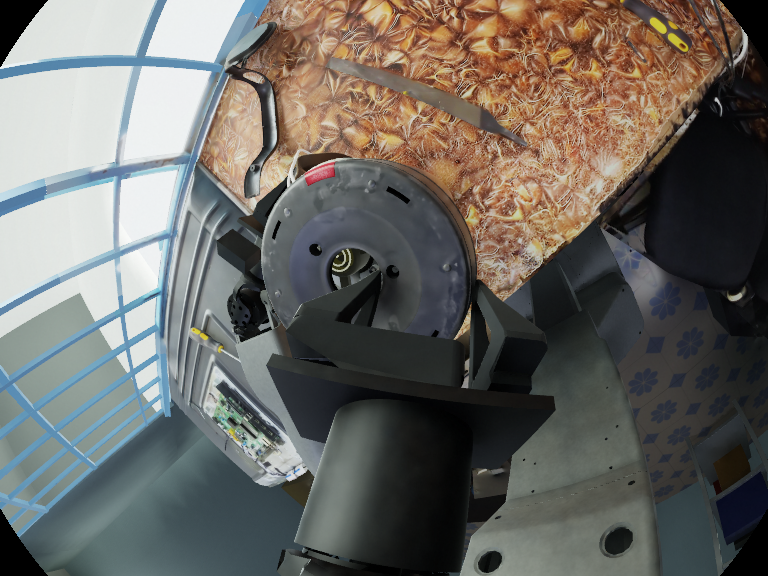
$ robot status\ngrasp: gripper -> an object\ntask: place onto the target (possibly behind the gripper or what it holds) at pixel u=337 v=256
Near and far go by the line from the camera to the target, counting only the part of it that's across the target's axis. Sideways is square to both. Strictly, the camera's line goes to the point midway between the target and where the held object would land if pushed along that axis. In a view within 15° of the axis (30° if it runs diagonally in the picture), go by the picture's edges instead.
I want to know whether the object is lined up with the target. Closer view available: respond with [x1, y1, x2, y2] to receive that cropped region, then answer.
[250, 90, 520, 360]
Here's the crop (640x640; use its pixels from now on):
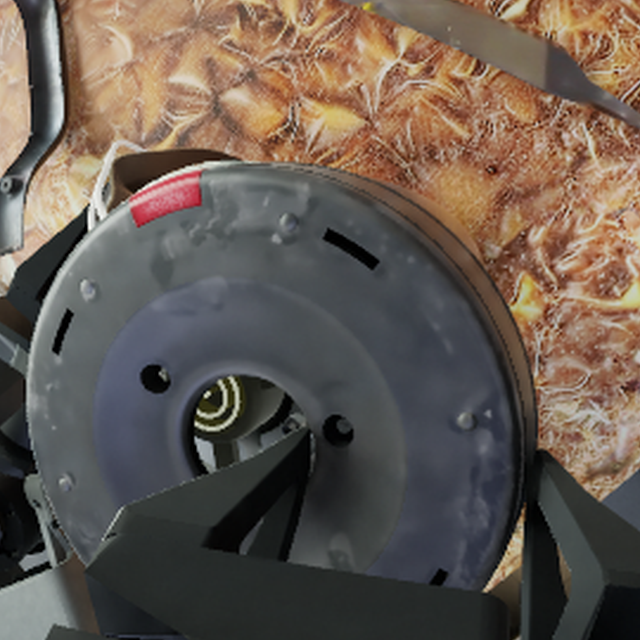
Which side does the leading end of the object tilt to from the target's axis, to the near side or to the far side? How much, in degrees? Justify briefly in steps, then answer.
If it were straight, the object would be seen about 32° from end-on
It's seen about 28° from end-on
Its back end leans 32 - 28 = 4° to the near side, so its leading end points to the far side
Answer: far side, 4 degrees
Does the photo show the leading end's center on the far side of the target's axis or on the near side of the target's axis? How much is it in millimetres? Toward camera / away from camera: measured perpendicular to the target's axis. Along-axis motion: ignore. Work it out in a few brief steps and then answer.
Leading end at (277, 422), target at (206, 394)
Gap along the axis ≈ 10.2 mm
Pushed straight on, it lands at (291, 411)
Its miss has a component of 61.5 px to the near side
Scale that way ≈ 2.6 px/mm
Offset = 61.5 / 2.6 = 23.7 mm
Answer: near side, 23.7 mm
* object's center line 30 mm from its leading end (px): (234, 454)
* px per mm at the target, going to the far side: 2.5
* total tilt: 4 degrees
